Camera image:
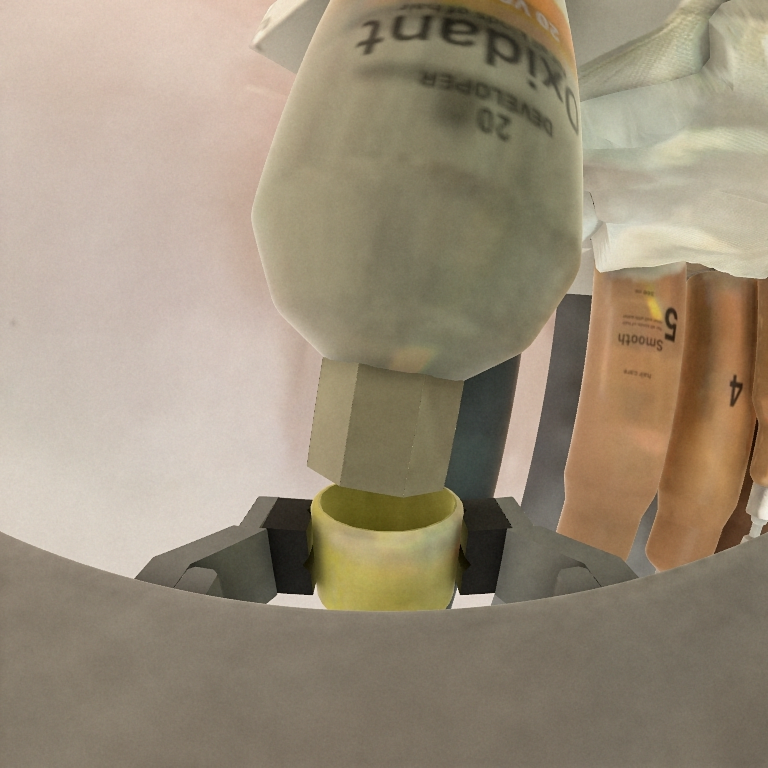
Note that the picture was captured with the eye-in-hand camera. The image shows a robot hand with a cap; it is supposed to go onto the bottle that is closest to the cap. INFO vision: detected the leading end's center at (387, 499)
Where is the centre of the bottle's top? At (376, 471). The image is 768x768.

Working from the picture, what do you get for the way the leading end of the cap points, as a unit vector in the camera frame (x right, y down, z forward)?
[0.02, -0.99, -0.11]
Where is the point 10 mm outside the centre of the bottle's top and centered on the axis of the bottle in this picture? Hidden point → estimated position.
(369, 516)
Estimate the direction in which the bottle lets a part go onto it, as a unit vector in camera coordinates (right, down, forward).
[0.16, -0.99, -0.05]
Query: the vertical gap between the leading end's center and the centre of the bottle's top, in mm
7.5 mm
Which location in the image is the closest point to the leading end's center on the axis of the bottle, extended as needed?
(370, 505)
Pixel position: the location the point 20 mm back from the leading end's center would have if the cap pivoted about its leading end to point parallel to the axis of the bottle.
(373, 574)
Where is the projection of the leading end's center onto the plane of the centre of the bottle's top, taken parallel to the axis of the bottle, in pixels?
(393, 467)
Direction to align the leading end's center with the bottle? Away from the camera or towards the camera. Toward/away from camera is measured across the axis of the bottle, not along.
Towards
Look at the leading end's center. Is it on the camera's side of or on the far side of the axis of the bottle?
Far side
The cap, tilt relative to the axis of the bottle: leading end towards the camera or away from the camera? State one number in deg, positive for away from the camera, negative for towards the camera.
-4
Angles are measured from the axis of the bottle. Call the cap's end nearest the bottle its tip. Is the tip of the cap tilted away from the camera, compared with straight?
No
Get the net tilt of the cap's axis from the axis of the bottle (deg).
9 deg
